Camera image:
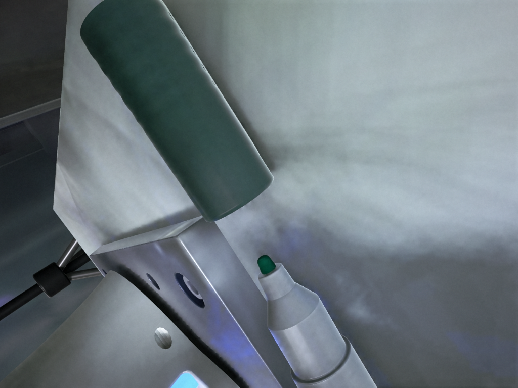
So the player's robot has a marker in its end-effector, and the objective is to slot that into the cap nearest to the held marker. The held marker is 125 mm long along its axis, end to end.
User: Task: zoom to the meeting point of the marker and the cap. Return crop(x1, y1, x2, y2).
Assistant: crop(100, 138, 350, 388)
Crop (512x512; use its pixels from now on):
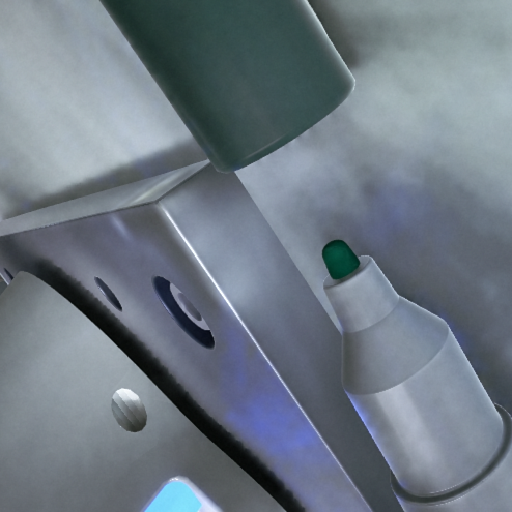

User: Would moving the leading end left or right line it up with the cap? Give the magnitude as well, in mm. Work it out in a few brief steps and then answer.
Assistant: Leading end at [330, 242], cap at [288, 127]
Gap along the axis ≈ 16.1 mm
Pushed straight in, it lands at [257, 133]
Its miss has a component of 29.3 px left
Scale that way ≈ 9.04 px/mm
Offset = 29.3 / 9.04 = 3.2 mm
Answer: Right, 3.2 mm

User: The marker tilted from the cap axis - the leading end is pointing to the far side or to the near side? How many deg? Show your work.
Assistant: Leading end at [330, 242]
30 mm back along its center line: [448, 446]
If it were straight, that would be at [454, 427]
The difference has a component of 13.5 px to the near side
At about 5.26 px/mm, that's 13.5 / 5.26 = 2.6 mm
Its tail end leans asin(2.6 / 30) = 5° that way, so its leading end points to the far side
Answer: Far side, 5 degrees

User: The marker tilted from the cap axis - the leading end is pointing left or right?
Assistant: Right

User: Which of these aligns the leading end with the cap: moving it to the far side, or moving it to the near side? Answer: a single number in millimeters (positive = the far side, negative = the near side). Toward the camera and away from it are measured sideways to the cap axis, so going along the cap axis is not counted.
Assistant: -9.7

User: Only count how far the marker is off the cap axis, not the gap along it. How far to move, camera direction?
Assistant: 9.7 mm toward the camera.
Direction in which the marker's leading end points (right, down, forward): [-0.49, -0.87, -0.07]
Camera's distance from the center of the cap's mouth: 6.8 cm
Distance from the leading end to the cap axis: 10.2 mm
